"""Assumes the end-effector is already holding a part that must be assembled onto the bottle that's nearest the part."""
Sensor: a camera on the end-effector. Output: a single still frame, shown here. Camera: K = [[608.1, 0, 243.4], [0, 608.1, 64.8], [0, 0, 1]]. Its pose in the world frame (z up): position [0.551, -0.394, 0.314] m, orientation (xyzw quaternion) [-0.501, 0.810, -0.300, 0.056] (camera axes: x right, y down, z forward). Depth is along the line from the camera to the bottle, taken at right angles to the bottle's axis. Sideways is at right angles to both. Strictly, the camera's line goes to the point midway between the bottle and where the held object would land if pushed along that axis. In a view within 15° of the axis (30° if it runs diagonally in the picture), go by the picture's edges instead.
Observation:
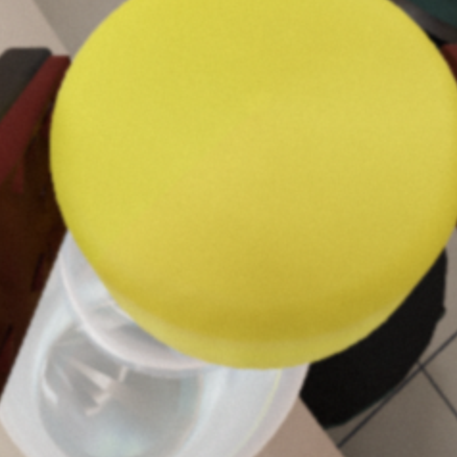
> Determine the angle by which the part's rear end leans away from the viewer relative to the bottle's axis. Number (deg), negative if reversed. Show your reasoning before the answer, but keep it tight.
If it were straight, the part would be seen about 27° from end-on
It's seen about 22° from end-on
Its rear end leans 27 - 22 = 5° toward the viewer, so its bottom points away from the viewer
Answer: -5

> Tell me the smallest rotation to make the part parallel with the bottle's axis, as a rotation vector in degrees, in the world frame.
[11, -6, 0]

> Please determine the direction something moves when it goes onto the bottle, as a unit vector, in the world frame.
[0.00, 0.00, -1.00]

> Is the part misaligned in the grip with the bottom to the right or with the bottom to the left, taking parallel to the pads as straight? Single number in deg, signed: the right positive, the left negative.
-1

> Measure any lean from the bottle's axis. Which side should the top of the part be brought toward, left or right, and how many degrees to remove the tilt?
Right, 11°
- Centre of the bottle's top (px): (194,207)
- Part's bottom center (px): (257,177)
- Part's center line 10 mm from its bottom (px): (258,139)
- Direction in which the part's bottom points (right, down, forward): [0.00, 0.54, 0.84]
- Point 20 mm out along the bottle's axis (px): (220,145)
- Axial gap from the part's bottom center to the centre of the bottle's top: 16.8 mm
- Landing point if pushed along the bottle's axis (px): (229,224)
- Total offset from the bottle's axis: 5.4 mm
